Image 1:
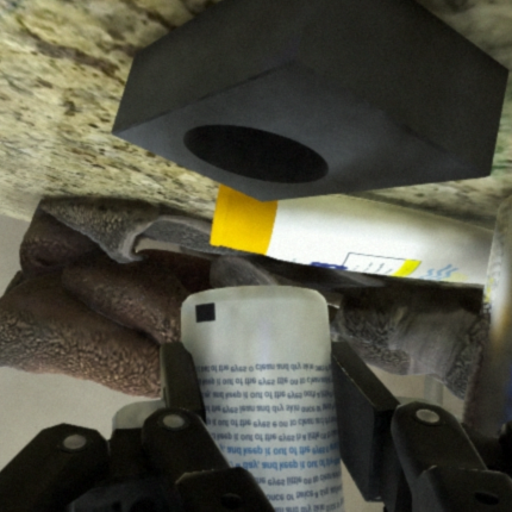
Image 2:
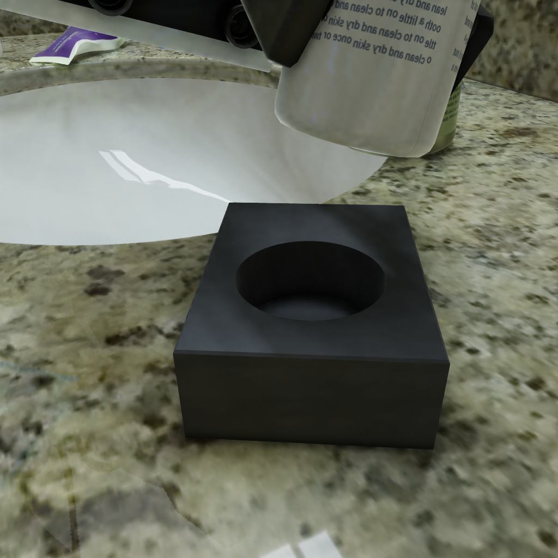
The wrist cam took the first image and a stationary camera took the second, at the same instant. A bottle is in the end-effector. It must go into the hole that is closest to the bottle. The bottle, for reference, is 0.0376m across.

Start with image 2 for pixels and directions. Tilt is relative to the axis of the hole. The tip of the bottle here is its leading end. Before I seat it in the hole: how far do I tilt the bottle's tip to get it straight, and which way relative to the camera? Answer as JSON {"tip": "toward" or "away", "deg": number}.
{"tip": "away", "deg": 11}

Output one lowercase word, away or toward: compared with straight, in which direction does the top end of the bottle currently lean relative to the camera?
away

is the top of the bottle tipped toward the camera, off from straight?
no

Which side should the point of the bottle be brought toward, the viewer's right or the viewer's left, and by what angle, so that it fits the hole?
The viewer's right, 12°

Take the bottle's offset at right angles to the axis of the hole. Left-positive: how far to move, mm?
8.5 mm

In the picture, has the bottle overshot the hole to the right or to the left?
It has overshot to the right.

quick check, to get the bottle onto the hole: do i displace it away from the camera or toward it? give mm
toward the camera, 2.6 mm

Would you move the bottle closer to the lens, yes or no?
Yes
